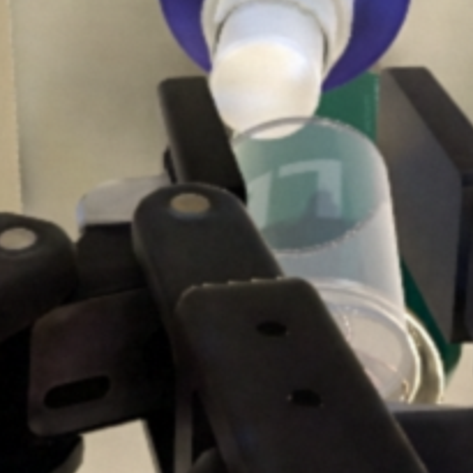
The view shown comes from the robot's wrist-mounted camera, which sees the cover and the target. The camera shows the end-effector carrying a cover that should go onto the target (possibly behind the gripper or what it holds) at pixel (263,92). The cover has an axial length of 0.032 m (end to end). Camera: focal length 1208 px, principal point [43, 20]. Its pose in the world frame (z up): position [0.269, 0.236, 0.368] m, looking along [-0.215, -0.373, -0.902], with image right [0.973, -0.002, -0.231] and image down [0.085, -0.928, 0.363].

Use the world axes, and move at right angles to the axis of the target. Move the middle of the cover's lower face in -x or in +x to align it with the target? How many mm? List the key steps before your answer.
Move right ≈ -6.1 mm, along [1.00, -0.04, 0.00]
Move away from the camera ≈ -2.1 mm, along [-0.04, -1.00, 0.00]
x: -6.1 × 1.0 + -2.1 × -0.04 = -6.0 mm
=> -x, 6.0 mm
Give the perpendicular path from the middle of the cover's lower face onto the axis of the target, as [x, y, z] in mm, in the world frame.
[-6.1, 2.4, 0.0]
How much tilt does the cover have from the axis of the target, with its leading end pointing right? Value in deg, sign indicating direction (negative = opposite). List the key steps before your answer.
Leading end at [293, 187]
10 mm back along its center line: [304, 237]
If it were straight, that would be at [290, 223]
The difference has a component of 16.3 px right
At about 7.68 px/mm, that's 16.3 / 7.68 = 2.1 mm
Its tail end leans asin(2.1 / 10) = 12° that way, so its leading end points left
=> -12
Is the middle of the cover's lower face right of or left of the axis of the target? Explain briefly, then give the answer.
Leading end at [293, 187], target at [263, 92]
Gap along the axis ≈ 25.6 mm
Pushed straight on, it lands at [300, 109]
Its miss has a component of 39.2 px right
Scale that way ≈ 6.38 px/mm
Offset = 39.2 / 6.38 = 6.1 mm
=> Right
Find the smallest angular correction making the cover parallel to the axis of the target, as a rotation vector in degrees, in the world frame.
[-12, -12, 0]
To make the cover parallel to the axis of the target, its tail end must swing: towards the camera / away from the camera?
Towards
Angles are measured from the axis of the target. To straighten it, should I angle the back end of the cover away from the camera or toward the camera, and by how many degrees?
Toward the camera, 12 degrees
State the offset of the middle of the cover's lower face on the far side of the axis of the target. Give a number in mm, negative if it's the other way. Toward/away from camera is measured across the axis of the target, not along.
2.1
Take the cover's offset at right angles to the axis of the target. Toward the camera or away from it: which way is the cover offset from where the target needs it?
Away
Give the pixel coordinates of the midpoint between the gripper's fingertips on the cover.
[287, 132]
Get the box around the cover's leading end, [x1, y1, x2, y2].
[201, 114, 386, 253]
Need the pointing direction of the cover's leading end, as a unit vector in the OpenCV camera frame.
[0.02, -0.56, 0.83]
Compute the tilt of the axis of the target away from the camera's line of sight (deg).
25°
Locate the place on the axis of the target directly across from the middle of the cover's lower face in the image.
[251, 167]
